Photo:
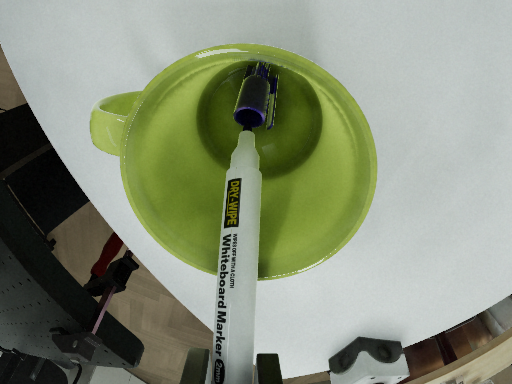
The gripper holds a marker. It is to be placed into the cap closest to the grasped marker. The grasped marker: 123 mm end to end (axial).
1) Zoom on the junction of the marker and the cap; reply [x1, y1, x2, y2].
[190, 80, 290, 180]
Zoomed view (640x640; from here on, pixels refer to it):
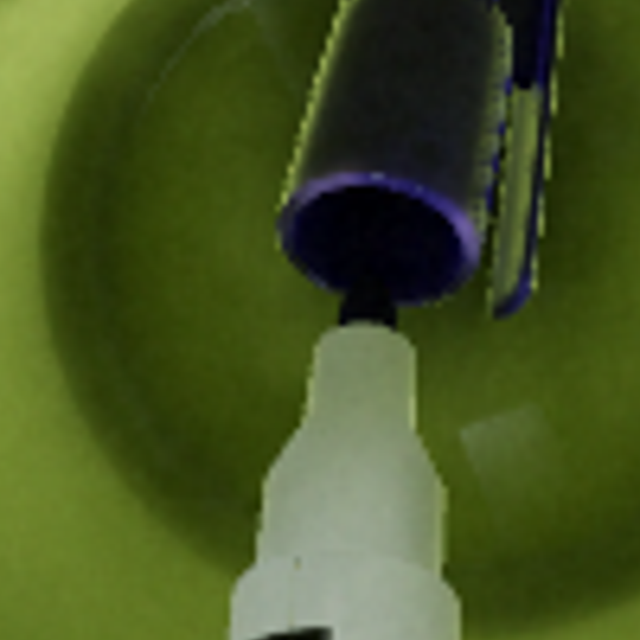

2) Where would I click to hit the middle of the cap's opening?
[377, 245]

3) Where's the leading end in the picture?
[371, 275]

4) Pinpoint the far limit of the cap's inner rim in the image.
[365, 298]

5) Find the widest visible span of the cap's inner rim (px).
176

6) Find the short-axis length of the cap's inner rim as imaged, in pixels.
112

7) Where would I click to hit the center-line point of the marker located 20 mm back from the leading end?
[354, 498]

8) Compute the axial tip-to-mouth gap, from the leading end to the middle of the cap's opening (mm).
1.6

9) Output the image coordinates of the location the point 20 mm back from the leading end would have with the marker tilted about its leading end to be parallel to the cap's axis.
[323, 495]

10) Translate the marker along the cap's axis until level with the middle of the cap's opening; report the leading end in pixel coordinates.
[374, 259]
